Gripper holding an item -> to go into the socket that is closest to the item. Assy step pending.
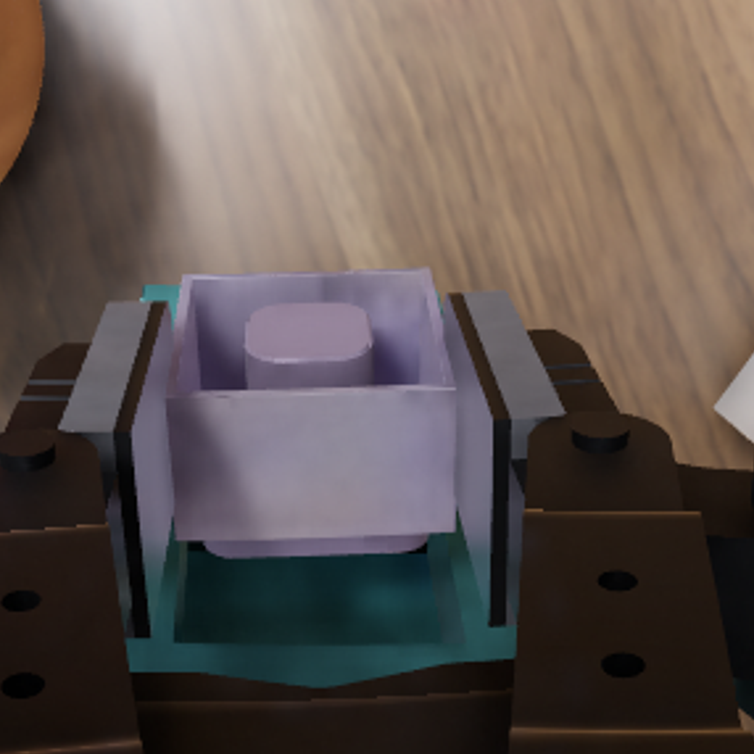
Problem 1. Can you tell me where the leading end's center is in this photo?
[314, 494]
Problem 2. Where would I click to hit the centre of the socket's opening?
[315, 554]
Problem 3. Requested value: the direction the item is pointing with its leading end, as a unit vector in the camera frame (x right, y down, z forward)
[0.01, 0.96, 0.29]
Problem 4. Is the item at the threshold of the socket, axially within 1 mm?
No
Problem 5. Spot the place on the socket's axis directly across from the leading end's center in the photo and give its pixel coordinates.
[318, 482]
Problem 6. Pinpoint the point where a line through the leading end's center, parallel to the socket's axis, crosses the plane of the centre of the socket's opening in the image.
[311, 567]
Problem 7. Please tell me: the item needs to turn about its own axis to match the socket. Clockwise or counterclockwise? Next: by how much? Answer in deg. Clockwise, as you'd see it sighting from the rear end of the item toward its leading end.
Counterclockwise, 1°
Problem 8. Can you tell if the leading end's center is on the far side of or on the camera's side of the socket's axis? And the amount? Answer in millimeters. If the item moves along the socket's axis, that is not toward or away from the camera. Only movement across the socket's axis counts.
Camera's side, 3 mm
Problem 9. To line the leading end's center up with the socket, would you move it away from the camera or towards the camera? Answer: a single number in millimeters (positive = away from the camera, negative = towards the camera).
3
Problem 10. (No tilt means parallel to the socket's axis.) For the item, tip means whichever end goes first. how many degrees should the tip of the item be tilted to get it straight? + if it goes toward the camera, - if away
-2°
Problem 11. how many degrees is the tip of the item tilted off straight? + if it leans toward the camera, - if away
+2°
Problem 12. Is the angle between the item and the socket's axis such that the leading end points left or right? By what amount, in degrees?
Right, 4°
